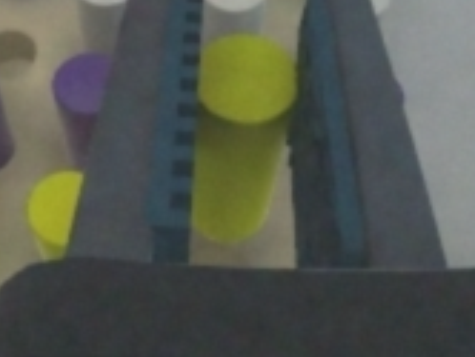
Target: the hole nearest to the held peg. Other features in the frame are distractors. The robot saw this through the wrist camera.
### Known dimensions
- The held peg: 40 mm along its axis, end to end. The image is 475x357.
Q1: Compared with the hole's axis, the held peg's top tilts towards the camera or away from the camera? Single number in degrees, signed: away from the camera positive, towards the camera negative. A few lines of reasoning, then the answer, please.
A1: Bottom at (226, 205)
30 mm back along its center line: (239, 116)
If it were straight, that would be at (239, 115)
The difference has a component of 1.5 px towards the camera
At about 5.93 px/mm, that's 1.5 / 5.93 = 0.3 mm
Its top leans asin(0.3 / 30) = 1° that way, so its bottom points away from the camera
So: -1
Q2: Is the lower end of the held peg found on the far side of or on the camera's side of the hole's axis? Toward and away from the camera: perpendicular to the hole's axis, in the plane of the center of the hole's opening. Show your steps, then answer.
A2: Bottom at (226, 205), hole at (216, 276)
Gap along the axis ≈ 25.0 mm
Pushed straight in, it lands at (219, 257)
Its miss has a component of 18.6 px away from the camera
Scale that way ≈ 4.54 px/mm
Offset = 18.6 / 4.54 = 4.1 mm
So: far side
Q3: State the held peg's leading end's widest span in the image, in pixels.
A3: 83
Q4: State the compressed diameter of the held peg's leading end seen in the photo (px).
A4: 73
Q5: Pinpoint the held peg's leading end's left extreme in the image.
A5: (185, 199)
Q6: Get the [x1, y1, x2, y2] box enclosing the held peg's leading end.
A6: [185, 169, 267, 243]
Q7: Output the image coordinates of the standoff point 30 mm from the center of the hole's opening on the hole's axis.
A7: (225, 214)
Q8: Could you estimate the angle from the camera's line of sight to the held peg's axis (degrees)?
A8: 25
